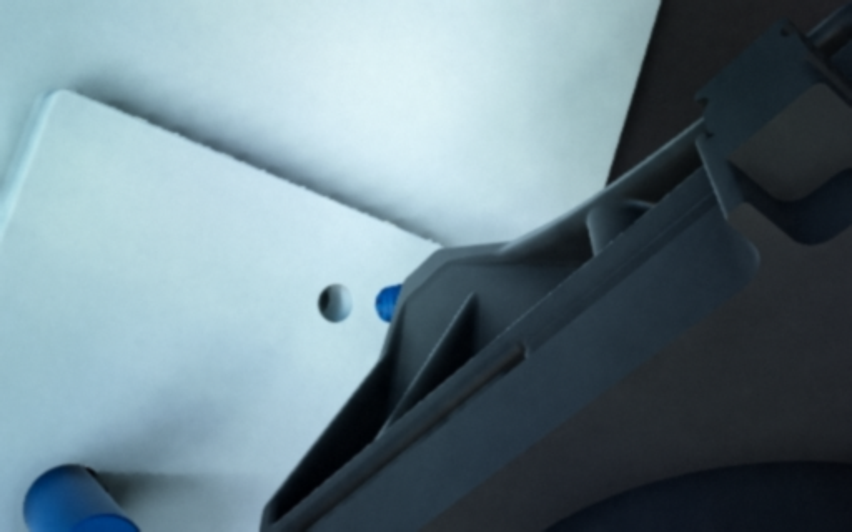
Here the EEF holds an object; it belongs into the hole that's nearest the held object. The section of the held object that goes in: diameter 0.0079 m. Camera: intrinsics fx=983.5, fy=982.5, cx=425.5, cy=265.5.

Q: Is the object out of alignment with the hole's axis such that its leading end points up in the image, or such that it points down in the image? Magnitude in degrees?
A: Unclear from this view: probably between 4° up and 24° down. I'd look again from closer, or from another side.
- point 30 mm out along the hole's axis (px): [396, 314]
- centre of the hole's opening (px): [336, 303]
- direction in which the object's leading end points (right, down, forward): [-0.58, 0.14, 0.80]
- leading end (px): [389, 304]
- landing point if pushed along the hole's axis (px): [349, 298]
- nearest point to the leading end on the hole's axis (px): [375, 310]
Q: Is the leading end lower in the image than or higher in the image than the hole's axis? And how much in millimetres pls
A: higher, 1.7 mm
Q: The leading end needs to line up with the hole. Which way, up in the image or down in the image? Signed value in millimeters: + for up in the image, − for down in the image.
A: -1.7
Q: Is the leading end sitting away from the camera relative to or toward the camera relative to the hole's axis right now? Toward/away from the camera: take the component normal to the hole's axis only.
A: away
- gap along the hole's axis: 20.3 mm
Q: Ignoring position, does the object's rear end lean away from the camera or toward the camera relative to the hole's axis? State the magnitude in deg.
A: Can't tell exactly from this view: probably between 21° toward and 7° away. I'd look again from closer, or from another side.
